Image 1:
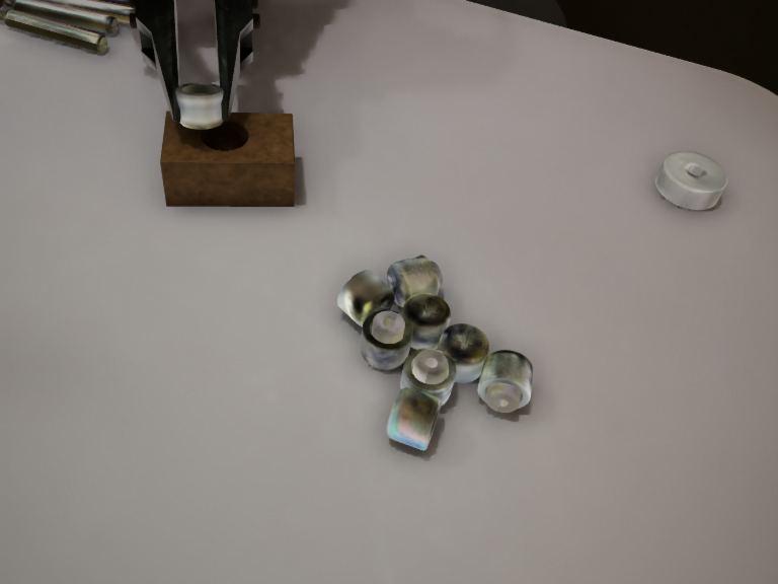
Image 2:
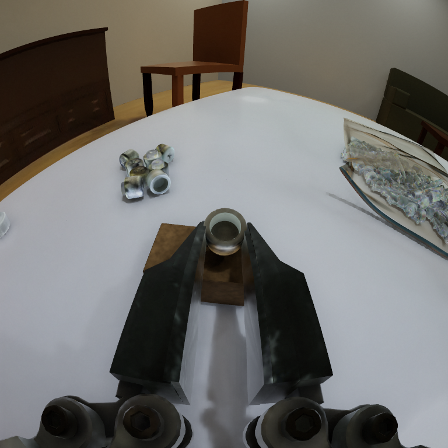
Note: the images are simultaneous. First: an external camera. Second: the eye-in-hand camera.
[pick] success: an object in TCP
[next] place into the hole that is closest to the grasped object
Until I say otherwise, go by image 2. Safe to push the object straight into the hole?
Not yet. Tilt the object's back end 19 degrees farther from the camera, pivoting on its bottom. Shift the object 7 mm left and 1 mm closer to the camera. Then guide it straight in.
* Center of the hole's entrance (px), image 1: (224, 135)
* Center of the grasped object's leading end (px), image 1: (201, 124)
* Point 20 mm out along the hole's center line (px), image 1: (221, 85)
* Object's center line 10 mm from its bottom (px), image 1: (199, 94)
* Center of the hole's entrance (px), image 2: (205, 251)
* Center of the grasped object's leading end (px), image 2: (224, 239)
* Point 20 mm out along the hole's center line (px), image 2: (205, 215)
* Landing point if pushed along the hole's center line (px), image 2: (223, 249)
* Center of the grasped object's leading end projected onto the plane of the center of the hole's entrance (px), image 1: (203, 139)
